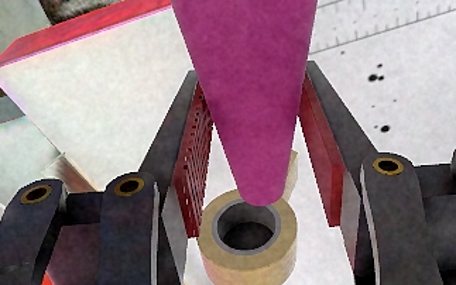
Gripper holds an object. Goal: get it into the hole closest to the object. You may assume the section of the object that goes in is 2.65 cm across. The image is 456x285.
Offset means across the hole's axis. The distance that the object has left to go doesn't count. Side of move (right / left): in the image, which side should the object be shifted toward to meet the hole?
Left

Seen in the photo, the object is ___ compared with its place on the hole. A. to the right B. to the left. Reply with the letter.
A

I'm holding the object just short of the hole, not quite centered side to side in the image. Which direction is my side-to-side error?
Rightward.

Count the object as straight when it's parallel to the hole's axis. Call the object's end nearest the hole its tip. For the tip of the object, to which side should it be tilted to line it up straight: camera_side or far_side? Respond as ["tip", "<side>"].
["tip", "far_side"]

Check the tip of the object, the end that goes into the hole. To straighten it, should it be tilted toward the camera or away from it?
Away from it

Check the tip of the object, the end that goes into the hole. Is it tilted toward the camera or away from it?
Toward the camera
